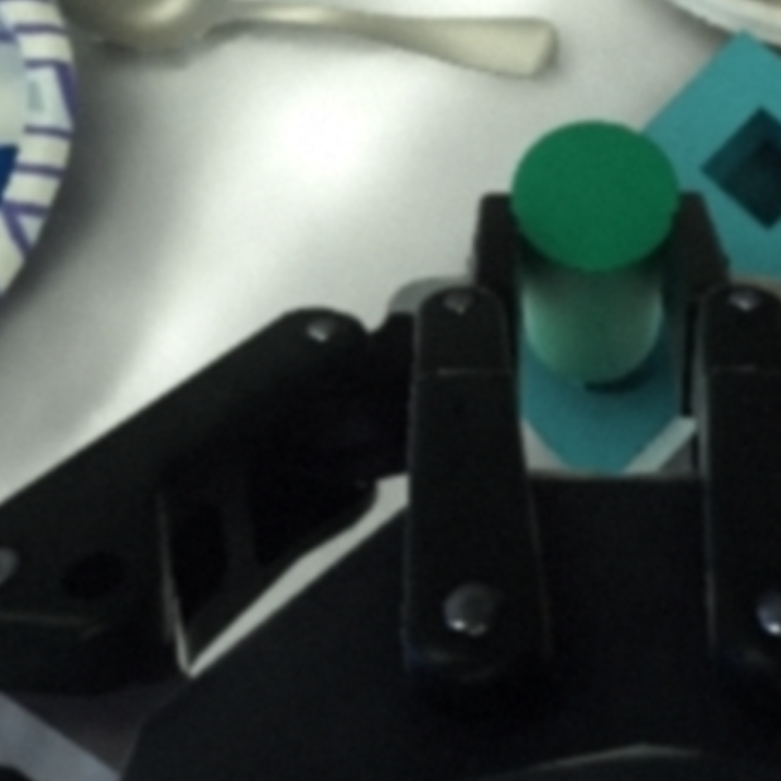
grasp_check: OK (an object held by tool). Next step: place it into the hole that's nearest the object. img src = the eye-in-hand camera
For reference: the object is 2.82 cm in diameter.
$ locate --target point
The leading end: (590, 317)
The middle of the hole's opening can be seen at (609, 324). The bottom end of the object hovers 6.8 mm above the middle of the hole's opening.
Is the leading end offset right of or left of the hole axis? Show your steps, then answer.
Leading end at (590, 317), hole at (609, 324)
Gap along the axis ≈ 6.8 mm
Pushed straight in, it lands at (596, 323)
Its miss has a component of 13.1 px left
Scale that way ≈ 4.51 px/mm
Offset = 13.1 / 4.51 = 2.9 mm
Answer: Left
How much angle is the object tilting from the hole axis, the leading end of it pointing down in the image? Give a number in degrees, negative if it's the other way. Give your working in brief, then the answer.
Leading end at (590, 317)
50 mm back along its center line: (594, 213)
If it were straight, that would be at (534, 262)
The difference has a component of 47.6 px up in the image
At about 5.66 px/mm, that's 47.6 / 5.66 = 8.4 mm
Its tail end leans asin(8.4 / 50) = 10° that way, so its leading end points down in the image
Answer: 10
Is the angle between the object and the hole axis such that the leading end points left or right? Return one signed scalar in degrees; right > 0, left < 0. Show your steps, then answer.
Leading end at (590, 317)
50 mm back along its center line: (594, 213)
If it were straight, that would be at (534, 262)
The difference has a component of 59.4 px right
At about 5.67 px/mm, that's 59.4 / 5.67 = 10.5 mm
Its tail end leans asin(10.5 / 50) = 12° that way, so its leading end points left
Answer: -12
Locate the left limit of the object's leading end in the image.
(524, 316)
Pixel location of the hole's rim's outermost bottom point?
(613, 393)
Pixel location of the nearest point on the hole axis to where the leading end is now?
(604, 318)
